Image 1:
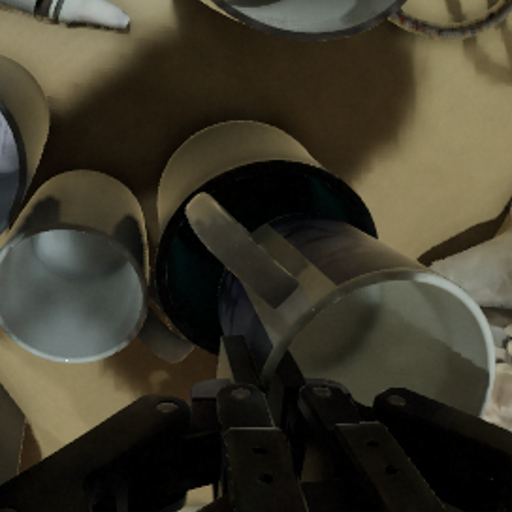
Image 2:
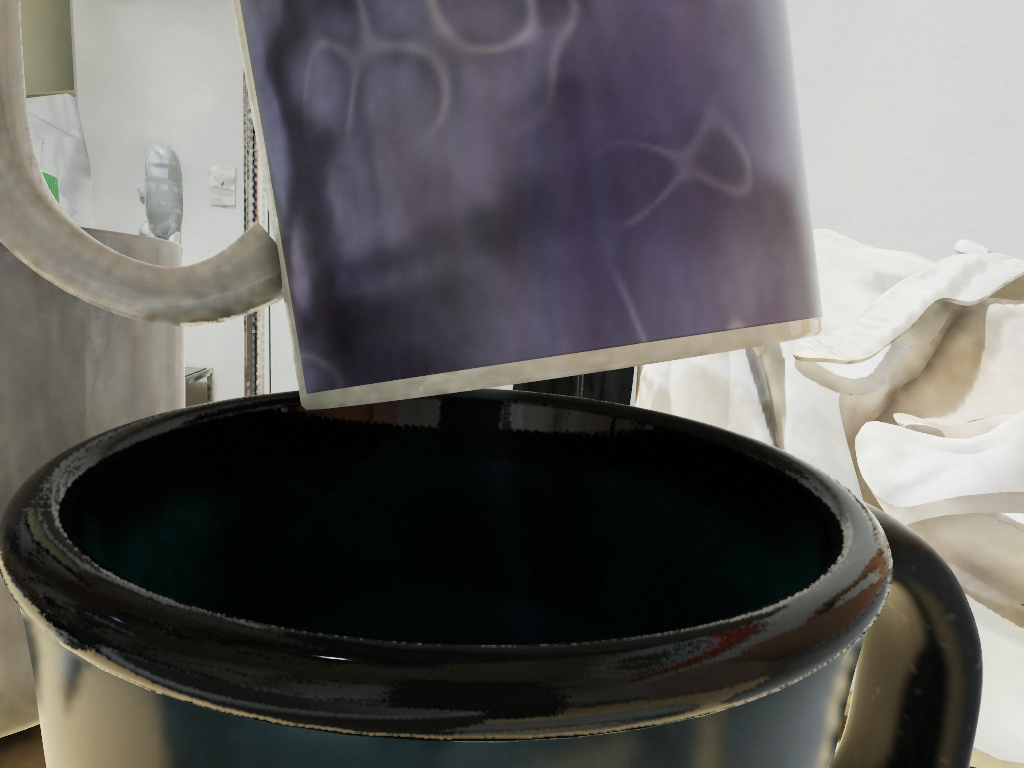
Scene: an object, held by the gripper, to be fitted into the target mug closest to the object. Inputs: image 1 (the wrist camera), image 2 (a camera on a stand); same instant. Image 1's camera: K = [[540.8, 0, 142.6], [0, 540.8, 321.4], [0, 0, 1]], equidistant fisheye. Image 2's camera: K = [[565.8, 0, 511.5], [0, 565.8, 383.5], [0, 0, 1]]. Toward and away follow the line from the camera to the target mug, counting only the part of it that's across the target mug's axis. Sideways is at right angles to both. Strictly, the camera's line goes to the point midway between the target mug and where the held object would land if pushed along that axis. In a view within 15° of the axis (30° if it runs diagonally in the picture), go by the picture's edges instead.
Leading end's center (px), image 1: (301, 297)
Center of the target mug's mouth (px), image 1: (271, 273)
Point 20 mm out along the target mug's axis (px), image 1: (281, 297)
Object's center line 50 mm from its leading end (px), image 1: (339, 342)
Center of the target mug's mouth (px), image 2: (476, 445)
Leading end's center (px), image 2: (552, 370)
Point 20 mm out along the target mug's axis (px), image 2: (483, 307)
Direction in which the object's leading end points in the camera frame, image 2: [0.15, 0.99, 0.04]
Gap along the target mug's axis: 10.6 mm
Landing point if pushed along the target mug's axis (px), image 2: (548, 436)
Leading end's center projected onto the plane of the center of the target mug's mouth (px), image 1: (296, 285)
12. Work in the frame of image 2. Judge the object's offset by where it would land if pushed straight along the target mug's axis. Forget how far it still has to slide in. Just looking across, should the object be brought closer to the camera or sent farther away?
closer
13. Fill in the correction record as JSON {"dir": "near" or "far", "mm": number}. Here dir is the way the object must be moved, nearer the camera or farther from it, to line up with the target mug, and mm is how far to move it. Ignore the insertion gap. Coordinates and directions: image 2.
{"dir": "near", "mm": 7.9}
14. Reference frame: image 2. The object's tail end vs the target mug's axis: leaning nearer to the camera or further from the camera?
Further
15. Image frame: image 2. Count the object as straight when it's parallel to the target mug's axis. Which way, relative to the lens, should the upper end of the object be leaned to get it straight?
Toward the lens
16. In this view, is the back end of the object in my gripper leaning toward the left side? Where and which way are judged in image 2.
Yes
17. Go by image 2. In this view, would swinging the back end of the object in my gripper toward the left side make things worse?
Yes
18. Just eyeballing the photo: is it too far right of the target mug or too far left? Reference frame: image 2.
It's too far right.
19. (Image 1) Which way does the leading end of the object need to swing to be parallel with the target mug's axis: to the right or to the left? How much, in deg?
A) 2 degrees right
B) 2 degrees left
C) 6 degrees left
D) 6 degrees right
D
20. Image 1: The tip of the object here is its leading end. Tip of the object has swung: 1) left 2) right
1
